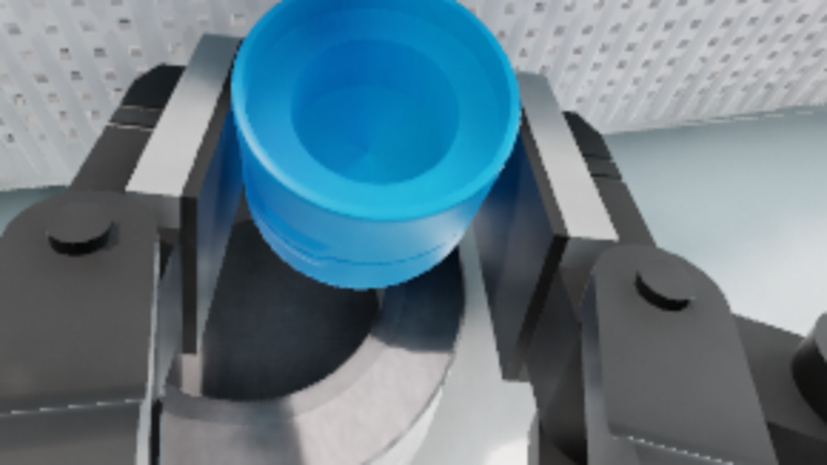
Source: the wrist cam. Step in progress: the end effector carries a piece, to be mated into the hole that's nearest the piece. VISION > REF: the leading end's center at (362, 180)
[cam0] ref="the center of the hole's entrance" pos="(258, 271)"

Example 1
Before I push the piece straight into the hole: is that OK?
No. Swing the piece's top 2 deg to the left and 7 deg away from the viewer, pivoting on its leading end. Shift the piece 14.7 mm to the left and 11.9 mm toward the viewer. Then push it straight in.
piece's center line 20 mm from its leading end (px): (376, 105)
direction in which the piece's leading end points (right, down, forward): [-0.12, 0.54, 0.84]
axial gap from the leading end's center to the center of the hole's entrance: 3.2 mm
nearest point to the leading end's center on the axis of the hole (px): (257, 260)
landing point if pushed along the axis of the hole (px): (361, 192)
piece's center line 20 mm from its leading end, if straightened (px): (368, 88)
